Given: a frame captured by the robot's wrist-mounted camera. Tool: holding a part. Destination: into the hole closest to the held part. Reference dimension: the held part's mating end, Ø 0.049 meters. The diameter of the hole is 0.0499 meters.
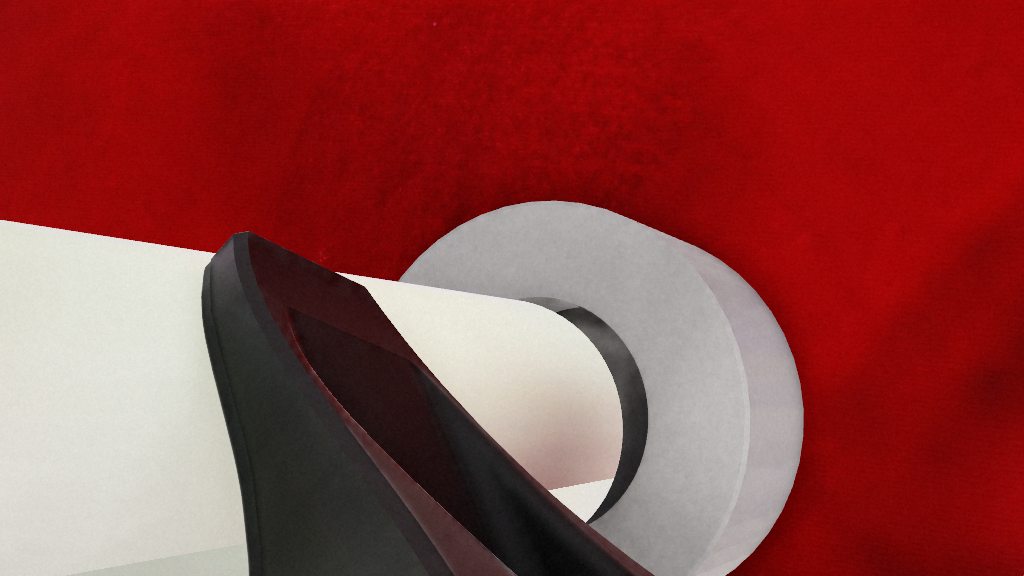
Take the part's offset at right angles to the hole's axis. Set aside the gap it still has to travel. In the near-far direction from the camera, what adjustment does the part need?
Move it farther from the camera.

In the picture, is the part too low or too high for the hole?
It's too low in the picture.

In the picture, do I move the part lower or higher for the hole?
Move it higher in the picture.
